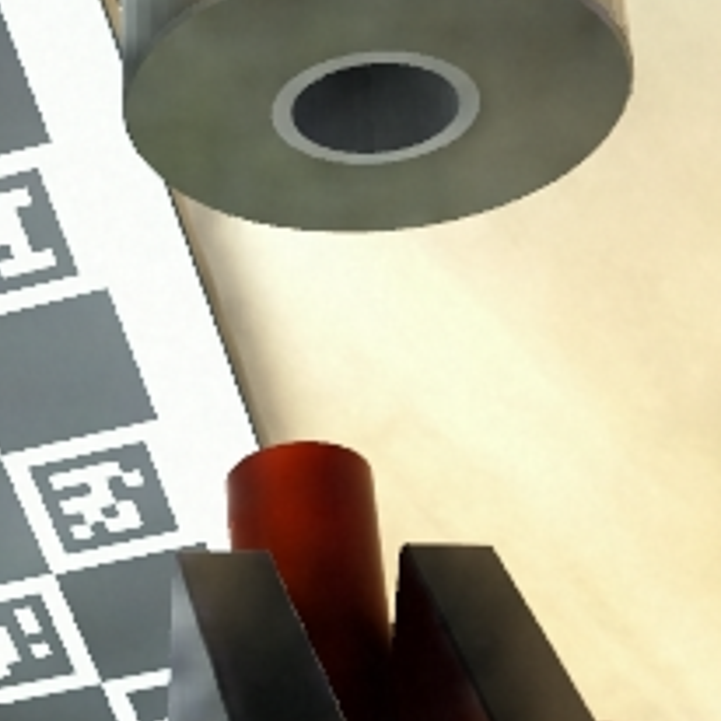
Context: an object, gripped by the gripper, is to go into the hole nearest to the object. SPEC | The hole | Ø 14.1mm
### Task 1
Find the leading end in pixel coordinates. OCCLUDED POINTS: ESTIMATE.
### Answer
(298, 472)

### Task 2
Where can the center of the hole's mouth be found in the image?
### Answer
(375, 109)

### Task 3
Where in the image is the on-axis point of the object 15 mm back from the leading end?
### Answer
(314, 640)

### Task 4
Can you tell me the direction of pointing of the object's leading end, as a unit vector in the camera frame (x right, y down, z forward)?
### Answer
[-0.03, -0.86, 0.50]

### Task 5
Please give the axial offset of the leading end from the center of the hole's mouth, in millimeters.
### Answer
29.5 mm

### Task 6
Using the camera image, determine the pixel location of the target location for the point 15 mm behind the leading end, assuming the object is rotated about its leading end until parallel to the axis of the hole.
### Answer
(306, 645)

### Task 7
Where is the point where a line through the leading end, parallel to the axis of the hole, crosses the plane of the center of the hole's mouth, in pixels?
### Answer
(283, 166)

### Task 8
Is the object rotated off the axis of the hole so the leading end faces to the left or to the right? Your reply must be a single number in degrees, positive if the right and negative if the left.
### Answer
-2.5

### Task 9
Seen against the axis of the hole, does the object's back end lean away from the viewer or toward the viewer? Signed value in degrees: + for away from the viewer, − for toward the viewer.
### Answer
-3.8

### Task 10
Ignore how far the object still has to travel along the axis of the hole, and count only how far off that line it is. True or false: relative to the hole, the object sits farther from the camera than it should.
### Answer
True

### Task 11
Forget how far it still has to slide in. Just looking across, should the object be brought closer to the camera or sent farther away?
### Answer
closer

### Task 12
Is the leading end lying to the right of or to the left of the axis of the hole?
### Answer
left

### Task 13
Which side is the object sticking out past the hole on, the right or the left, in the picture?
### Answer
left
